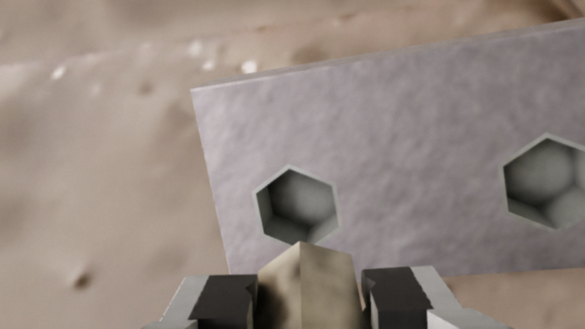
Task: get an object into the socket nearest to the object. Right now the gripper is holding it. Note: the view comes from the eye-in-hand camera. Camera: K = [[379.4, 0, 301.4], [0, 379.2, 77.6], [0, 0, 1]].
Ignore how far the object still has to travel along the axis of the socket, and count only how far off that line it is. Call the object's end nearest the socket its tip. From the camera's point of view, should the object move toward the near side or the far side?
Toward the far side.
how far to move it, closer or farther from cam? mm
farther, 3.9 mm
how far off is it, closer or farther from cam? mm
closer, 3.9 mm
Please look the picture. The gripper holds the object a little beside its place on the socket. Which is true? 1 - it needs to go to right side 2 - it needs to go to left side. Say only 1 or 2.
2
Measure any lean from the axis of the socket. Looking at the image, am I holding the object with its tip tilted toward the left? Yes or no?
Yes
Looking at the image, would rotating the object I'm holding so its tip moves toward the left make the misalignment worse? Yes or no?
Yes
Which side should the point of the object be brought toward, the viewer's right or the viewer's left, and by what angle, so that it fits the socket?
The viewer's right, 12°
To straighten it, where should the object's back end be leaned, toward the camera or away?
It should be leaned toward the camera.
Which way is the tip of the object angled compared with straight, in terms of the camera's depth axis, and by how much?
Toward the camera, 8°
